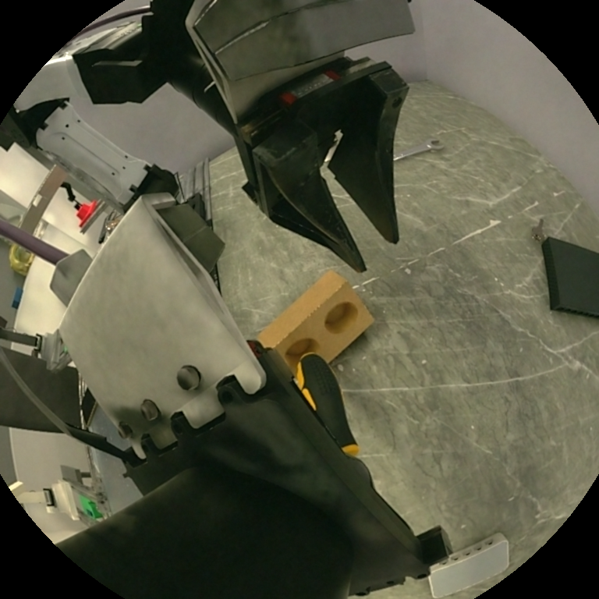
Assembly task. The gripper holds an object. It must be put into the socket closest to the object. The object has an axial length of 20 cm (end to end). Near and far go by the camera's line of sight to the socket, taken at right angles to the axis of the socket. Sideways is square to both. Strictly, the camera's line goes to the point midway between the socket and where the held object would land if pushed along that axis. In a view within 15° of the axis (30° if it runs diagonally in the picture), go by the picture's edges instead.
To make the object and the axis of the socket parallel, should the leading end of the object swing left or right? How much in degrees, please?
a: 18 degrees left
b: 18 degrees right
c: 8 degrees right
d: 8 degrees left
d
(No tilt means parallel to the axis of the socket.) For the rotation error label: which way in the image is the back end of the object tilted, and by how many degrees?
Left, 8°
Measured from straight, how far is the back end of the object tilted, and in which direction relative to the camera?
3°, away from the camera
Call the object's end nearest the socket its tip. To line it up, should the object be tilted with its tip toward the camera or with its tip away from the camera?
Tilt it 3° with its tip away from the camera.
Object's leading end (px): (308, 358)
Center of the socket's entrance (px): (302, 353)
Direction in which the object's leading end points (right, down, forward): [-0.23, -0.49, 0.84]
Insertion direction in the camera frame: [-0.34, -0.38, 0.86]
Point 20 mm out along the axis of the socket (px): (310, 365)
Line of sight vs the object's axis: 47 degrees
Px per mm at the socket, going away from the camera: 0.8
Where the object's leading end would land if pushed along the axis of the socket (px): (304, 353)
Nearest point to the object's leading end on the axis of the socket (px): (306, 358)
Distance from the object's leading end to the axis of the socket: 2 mm
